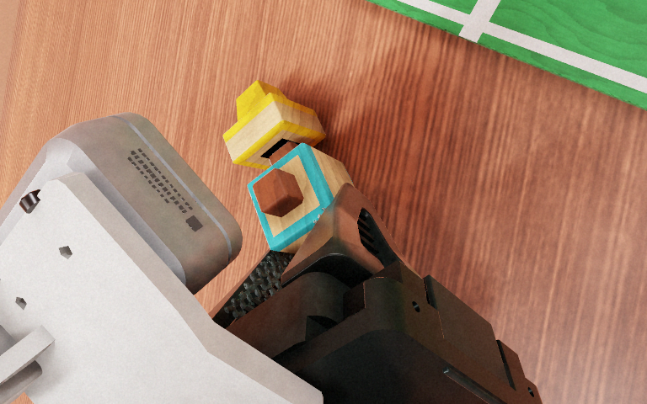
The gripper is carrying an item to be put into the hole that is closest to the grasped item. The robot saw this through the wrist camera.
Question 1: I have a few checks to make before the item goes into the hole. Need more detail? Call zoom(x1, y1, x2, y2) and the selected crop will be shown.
zoom(210, 110, 360, 260)
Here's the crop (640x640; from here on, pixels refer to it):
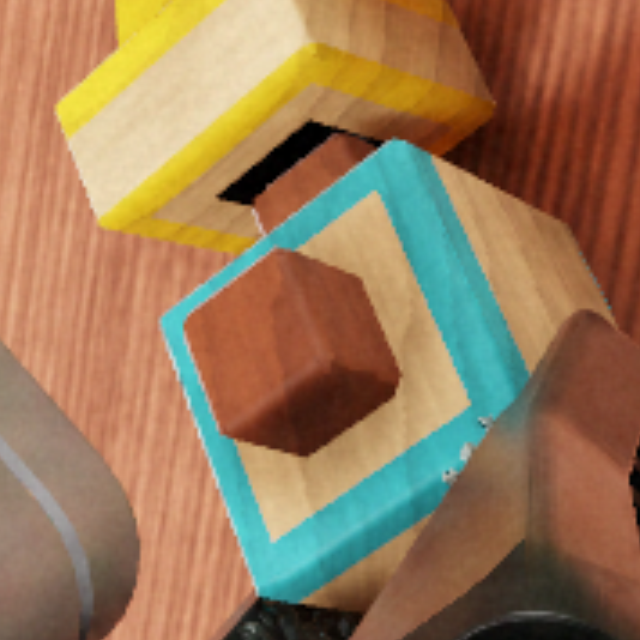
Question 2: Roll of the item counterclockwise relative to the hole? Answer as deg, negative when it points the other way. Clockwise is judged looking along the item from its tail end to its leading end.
-5
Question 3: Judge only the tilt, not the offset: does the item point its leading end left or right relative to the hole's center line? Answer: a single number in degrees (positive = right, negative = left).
0
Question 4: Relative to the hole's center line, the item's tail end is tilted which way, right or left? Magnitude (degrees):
0 deg
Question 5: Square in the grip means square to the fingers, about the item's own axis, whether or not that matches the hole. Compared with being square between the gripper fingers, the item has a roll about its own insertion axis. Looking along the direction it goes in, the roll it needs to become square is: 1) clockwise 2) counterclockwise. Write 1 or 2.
2
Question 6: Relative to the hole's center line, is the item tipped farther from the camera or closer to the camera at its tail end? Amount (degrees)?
5 deg closer
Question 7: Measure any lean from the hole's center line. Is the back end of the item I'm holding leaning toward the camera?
Yes.
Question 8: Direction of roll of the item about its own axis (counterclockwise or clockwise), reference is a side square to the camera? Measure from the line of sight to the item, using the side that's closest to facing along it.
counterclockwise
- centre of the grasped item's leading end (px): (328, 177)
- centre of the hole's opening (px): (305, 171)
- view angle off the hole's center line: 62 deg
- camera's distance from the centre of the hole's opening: 20.8 cm
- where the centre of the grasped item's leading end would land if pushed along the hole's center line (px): (322, 163)
